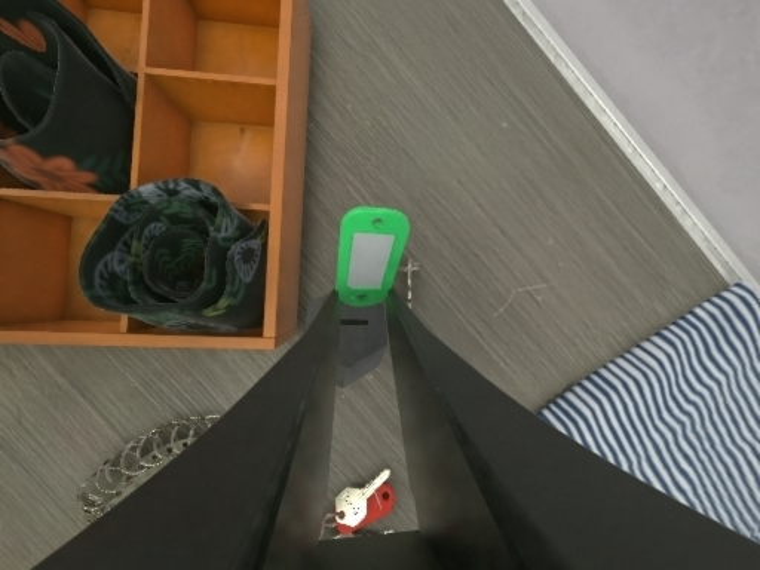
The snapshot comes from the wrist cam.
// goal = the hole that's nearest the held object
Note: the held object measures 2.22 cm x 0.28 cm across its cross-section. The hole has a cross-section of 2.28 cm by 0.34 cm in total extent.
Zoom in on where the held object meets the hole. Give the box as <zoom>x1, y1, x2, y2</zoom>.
<zoom>260, 180, 480, 400</zoom>
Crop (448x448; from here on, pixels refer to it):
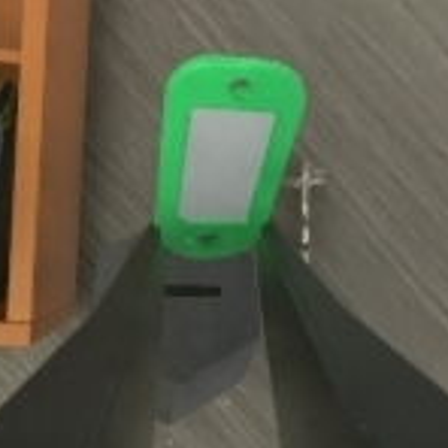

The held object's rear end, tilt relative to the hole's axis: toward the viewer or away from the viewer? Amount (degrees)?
Away, 2°

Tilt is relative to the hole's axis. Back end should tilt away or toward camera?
toward

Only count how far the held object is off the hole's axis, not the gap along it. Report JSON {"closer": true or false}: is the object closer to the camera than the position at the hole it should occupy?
{"closer": true}

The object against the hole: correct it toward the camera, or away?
away

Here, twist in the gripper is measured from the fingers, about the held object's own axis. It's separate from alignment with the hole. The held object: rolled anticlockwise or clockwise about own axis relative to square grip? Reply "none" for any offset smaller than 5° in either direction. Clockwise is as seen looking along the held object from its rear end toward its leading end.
none

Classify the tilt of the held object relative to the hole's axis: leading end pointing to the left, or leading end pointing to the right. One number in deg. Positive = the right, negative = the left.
-1

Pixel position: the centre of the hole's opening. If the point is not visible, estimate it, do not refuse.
(177, 290)

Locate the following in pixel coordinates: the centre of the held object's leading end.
(204, 254)

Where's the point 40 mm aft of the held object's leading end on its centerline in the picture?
(233, 111)

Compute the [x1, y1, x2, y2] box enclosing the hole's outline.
[132, 284, 220, 296]

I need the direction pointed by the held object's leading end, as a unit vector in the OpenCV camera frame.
[-0.17, 0.63, 0.76]

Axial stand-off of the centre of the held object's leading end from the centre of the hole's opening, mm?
26.4 mm

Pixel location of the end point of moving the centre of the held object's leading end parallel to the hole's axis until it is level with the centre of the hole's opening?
(194, 311)
